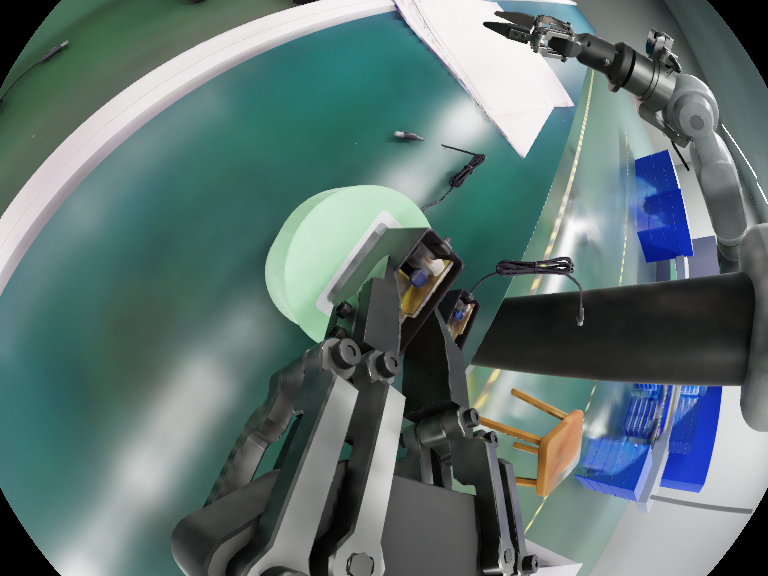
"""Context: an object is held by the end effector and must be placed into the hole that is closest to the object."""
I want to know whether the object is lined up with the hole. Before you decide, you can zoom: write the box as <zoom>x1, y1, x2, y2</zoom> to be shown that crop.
<zoom>280, 210, 470, 400</zoom>
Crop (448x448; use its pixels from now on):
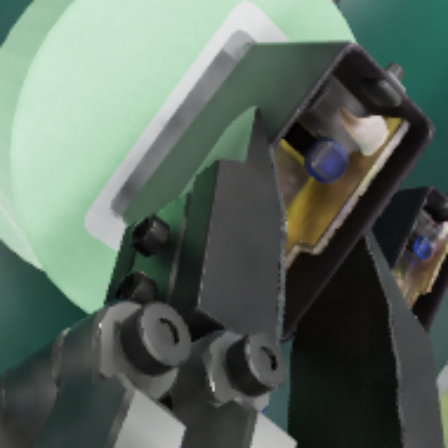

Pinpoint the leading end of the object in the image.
(229, 162)

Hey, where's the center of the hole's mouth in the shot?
(215, 149)

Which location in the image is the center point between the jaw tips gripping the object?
(293, 156)

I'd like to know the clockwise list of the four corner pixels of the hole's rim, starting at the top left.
(238, 24), (312, 96), (193, 269), (105, 210)

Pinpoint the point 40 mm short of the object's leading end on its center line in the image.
(319, 196)

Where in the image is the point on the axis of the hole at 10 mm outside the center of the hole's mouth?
(237, 158)

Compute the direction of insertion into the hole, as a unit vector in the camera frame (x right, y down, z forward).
[-0.51, -0.24, 0.82]

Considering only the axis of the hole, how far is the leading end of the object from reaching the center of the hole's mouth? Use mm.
9 mm

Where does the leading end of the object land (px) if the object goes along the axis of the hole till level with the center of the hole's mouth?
(209, 153)

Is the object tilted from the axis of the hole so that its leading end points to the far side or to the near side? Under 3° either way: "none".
far side

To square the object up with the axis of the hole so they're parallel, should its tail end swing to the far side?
yes

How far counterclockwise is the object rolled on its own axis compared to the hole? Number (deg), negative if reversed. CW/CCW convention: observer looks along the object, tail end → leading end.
-2

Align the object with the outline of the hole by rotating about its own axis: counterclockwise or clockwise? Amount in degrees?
counterclockwise, 2°
